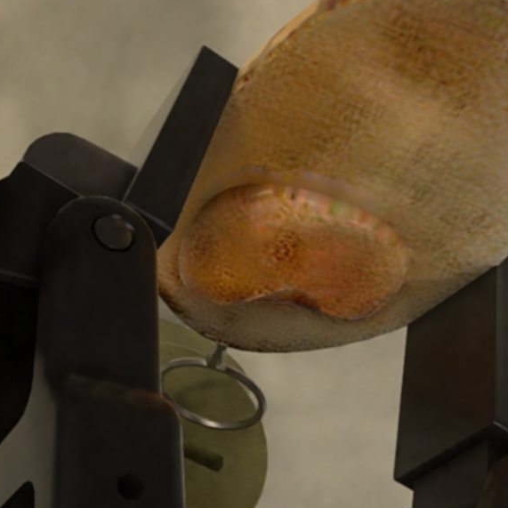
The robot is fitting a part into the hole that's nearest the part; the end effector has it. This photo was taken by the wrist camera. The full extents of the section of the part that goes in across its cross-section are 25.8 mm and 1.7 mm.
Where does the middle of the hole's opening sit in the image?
(168, 440)
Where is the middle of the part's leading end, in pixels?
(188, 418)
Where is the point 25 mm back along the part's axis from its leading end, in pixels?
(232, 371)
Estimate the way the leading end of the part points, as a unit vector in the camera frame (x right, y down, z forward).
[-0.42, 0.54, 0.73]
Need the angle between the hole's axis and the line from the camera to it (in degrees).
27
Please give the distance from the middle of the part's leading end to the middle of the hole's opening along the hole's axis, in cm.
0.16
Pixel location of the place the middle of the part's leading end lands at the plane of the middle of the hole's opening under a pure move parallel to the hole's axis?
(185, 420)
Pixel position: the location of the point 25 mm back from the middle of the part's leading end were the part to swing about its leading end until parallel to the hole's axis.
(227, 375)
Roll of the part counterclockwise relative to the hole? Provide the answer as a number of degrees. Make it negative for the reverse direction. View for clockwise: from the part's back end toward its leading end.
0
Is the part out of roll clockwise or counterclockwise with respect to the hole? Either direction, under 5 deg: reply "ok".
ok
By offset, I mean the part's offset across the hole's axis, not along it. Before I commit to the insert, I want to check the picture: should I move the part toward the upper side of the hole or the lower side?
Move it toward the lower side in the picture.
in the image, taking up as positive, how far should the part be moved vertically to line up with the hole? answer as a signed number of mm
-5.5 mm
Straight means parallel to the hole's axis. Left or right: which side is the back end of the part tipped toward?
Right
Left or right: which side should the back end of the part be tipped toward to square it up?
Left
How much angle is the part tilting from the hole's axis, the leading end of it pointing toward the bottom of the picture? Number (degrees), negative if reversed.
3
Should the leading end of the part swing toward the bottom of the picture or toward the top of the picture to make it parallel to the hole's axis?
Up
